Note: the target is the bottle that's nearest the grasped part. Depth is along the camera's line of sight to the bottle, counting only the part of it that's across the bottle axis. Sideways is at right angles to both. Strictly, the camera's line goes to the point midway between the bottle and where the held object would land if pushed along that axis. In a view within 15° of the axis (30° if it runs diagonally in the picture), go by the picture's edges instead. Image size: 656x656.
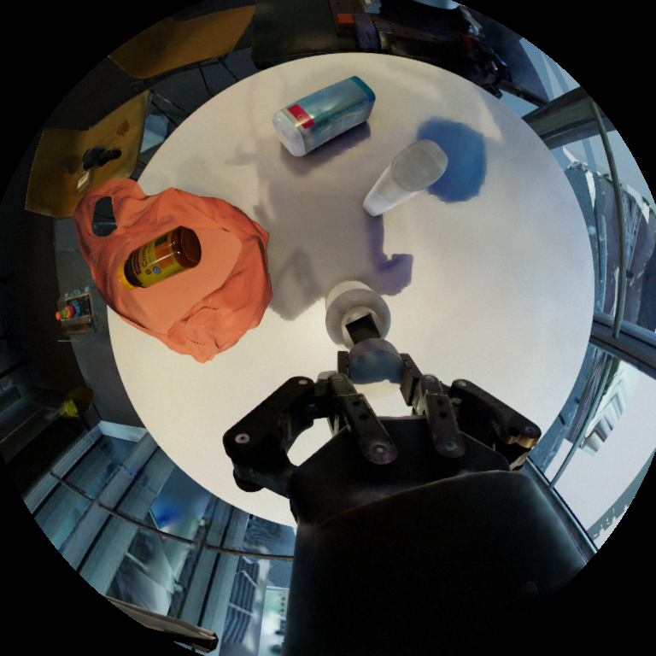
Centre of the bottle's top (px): (363, 331)
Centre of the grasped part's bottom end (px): (372, 362)
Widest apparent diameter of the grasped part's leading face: 53 px
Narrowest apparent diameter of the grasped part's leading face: 45 px
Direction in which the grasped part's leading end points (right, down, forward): [0.04, -0.38, 0.92]
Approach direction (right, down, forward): [-0.01, -0.31, 0.95]
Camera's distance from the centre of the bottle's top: 18.2 cm
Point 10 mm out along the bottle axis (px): (365, 335)
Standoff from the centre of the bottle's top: 16.8 mm
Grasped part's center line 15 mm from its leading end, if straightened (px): (376, 372)
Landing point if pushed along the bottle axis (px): (369, 352)

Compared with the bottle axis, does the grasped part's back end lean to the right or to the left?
Left

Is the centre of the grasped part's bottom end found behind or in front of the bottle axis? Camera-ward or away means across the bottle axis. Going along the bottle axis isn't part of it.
Behind
